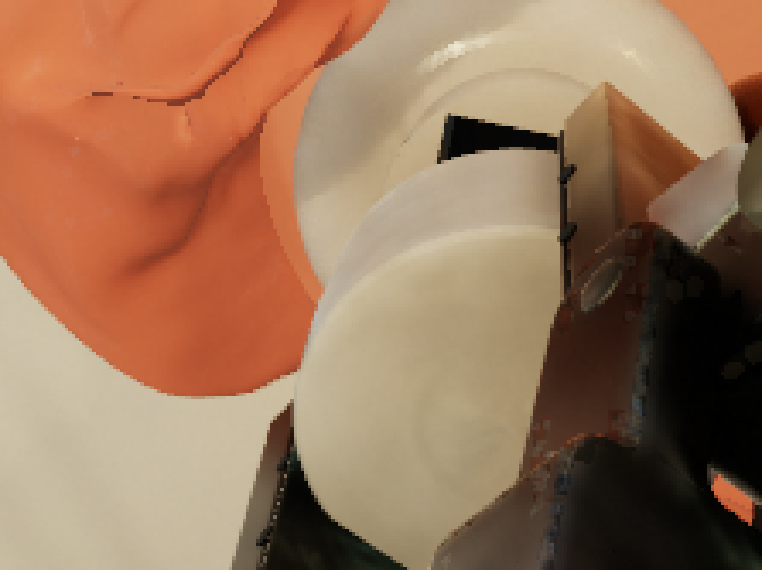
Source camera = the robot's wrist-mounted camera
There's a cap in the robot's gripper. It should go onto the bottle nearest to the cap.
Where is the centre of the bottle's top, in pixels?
(523, 226)
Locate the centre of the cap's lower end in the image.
(518, 321)
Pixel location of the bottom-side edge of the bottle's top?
(525, 365)
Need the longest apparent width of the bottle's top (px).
288 px
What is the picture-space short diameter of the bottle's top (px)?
278 px
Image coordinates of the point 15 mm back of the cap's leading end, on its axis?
(515, 402)
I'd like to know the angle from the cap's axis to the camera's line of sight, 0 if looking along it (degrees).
29.4 deg
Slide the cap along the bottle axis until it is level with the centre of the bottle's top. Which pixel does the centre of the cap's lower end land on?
(519, 290)
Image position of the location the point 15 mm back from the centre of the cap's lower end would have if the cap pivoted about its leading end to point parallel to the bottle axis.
(516, 366)
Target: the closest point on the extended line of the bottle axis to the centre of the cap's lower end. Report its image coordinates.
(522, 252)
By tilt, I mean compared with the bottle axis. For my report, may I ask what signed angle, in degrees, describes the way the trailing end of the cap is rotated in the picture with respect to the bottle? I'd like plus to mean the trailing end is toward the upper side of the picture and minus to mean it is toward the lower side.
-13.5°
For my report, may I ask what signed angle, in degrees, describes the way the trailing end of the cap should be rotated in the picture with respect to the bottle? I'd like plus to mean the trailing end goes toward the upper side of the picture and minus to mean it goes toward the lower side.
+13.5°
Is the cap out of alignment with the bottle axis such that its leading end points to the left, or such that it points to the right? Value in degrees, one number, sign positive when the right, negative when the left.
0.5
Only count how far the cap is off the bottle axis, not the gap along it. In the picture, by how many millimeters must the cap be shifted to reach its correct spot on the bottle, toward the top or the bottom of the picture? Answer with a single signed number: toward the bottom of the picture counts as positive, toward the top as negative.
-7 mm
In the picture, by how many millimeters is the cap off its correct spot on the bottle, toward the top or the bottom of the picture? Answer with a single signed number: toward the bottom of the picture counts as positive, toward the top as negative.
+7 mm
